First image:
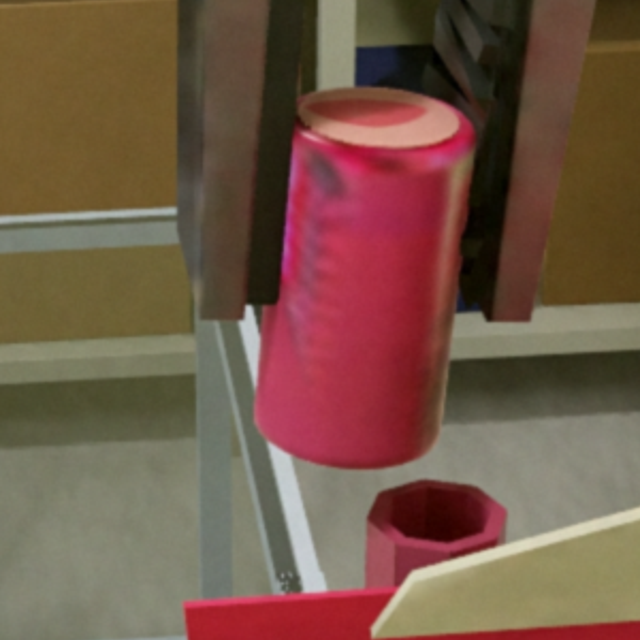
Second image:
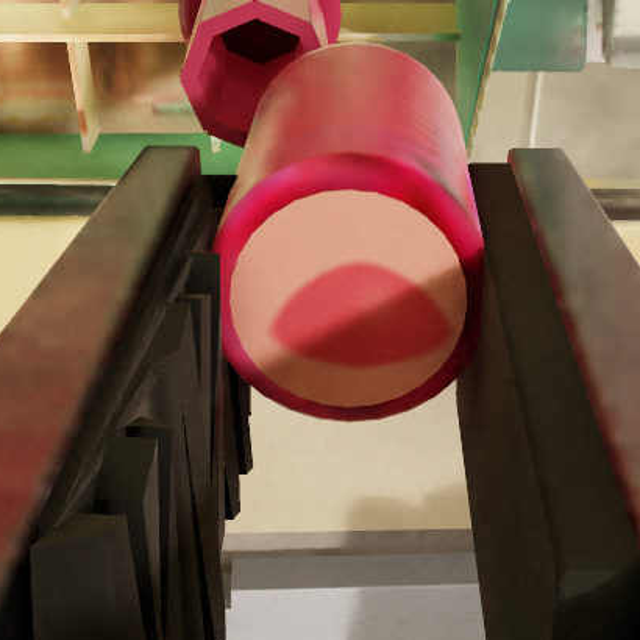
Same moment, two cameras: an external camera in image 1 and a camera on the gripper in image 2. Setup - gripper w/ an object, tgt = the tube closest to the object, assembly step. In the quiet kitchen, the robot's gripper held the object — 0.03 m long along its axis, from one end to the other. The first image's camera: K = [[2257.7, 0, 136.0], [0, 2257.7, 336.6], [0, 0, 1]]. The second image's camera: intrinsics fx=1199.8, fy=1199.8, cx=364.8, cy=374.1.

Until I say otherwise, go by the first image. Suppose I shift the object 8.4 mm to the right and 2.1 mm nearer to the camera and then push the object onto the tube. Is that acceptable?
Not yet. Tilt the object's back end 4° to the left, pivoting on its leading end. Then make that move, and push it straight on.
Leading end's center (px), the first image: (346, 426)
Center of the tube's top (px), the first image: (436, 514)
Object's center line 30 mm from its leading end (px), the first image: (378, 118)
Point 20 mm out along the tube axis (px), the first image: (444, 319)
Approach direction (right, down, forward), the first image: [0.03, 0.89, 0.45]
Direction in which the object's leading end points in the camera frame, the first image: [-0.05, 0.89, 0.44]
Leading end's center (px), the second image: (356, 147)
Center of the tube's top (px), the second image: (257, 79)
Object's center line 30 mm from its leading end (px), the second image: (348, 302)
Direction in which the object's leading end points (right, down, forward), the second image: [0.01, -0.47, 0.88]
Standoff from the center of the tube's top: 7.7 mm
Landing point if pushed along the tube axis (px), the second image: (350, 120)
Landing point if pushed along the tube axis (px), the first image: (345, 499)

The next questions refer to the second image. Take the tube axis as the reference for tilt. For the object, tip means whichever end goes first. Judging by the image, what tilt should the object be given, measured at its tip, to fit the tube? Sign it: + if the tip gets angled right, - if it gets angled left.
-4°

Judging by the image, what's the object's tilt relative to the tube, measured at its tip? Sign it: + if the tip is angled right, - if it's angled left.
4°

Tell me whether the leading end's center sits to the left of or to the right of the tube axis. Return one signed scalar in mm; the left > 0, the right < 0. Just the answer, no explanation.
-7.8

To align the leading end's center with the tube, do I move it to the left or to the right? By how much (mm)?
Left, 7.8 mm
